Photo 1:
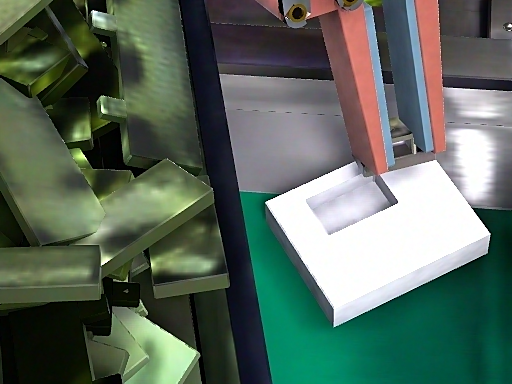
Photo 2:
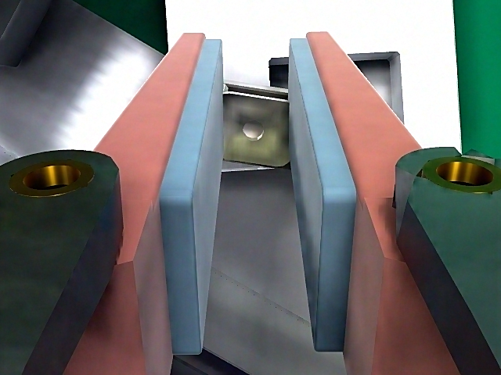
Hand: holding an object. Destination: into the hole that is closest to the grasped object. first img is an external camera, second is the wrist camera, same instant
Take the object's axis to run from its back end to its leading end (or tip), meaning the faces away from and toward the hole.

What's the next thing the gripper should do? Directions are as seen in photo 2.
Swing the object's back end 3° right and 19° up in the image, pivoting on its leading end. Roll it 12° counterclockwise, as seen from its back end. Move the object 19.6 mm right and 6.6 mm up in the image. Then push it straight in.

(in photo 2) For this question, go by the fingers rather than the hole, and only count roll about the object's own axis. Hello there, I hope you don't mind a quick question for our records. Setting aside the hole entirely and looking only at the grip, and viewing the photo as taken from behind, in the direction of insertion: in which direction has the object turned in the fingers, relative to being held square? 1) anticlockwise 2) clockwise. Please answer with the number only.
2

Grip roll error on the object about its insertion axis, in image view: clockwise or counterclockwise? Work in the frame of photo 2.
clockwise
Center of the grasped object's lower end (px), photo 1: [393, 157]
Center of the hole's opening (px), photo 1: [351, 201]
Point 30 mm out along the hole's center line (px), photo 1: [353, 151]
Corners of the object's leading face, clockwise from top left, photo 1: [351, 154], [422, 136], [436, 159], [364, 177]
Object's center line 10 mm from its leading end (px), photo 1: [391, 134]
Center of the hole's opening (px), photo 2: [336, 94]
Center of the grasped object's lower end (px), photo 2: [247, 121]
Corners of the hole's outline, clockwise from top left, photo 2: [268, 57], [399, 51], [404, 130], [273, 138]
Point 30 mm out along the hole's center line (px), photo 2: [372, 67]
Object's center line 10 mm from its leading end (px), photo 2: [246, 133]
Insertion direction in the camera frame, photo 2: [-0.05, 0.00, 1.00]
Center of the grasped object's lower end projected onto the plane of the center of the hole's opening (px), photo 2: [245, 124]
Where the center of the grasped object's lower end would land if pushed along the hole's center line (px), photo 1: [393, 168]

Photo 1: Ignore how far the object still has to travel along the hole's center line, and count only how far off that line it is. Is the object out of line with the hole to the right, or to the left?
right

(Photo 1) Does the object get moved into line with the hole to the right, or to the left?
left
